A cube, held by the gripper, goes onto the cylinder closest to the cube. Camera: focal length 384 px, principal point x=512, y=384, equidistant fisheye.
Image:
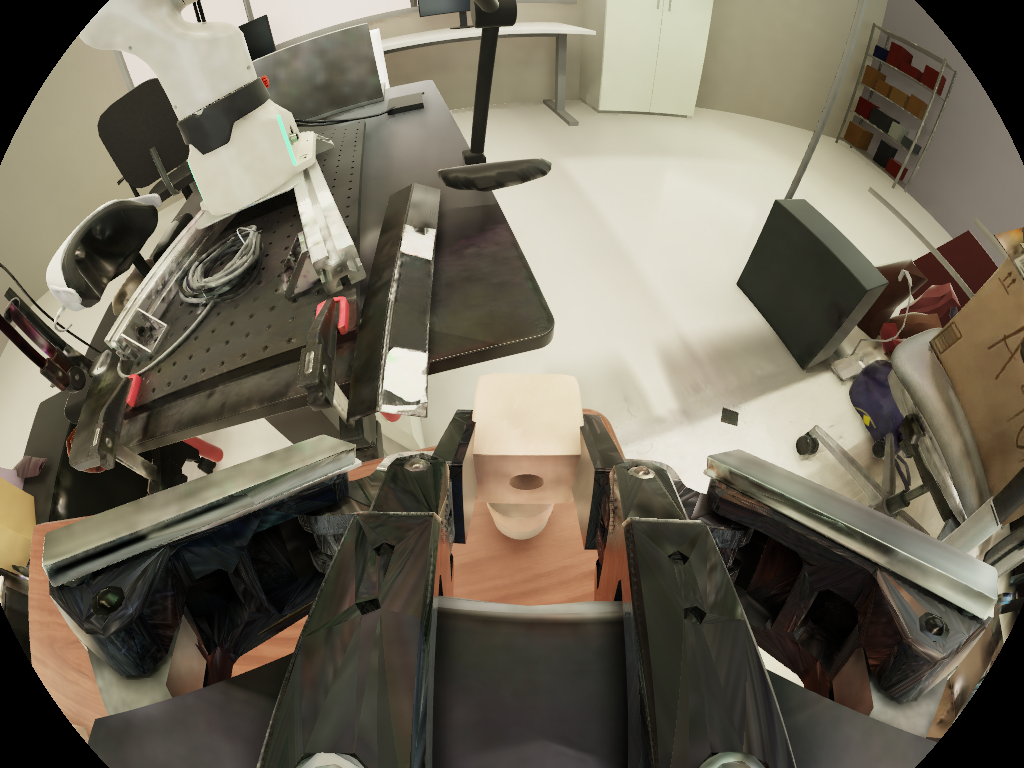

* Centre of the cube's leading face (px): x=525, y=466
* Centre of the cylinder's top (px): x=520, y=480
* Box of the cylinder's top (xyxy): [480, 444, 559, 519]
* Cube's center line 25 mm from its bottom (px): x=527, y=421
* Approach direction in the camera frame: [0.03, 0.54, 0.84]
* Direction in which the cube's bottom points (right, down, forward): [0.01, 0.67, 0.75]
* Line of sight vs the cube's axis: 30°
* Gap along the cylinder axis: 14 mm
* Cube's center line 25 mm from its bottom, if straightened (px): x=525, y=434
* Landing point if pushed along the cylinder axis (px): x=525, y=479

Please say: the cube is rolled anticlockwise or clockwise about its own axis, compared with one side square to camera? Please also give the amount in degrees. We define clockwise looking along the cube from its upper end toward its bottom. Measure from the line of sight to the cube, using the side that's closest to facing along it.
Anticlockwise, 2°

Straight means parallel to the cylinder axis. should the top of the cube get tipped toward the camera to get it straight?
yes

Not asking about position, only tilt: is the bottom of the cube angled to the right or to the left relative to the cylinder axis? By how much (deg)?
Left, 1°

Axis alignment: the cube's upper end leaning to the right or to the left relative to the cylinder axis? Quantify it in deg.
Right, 1°
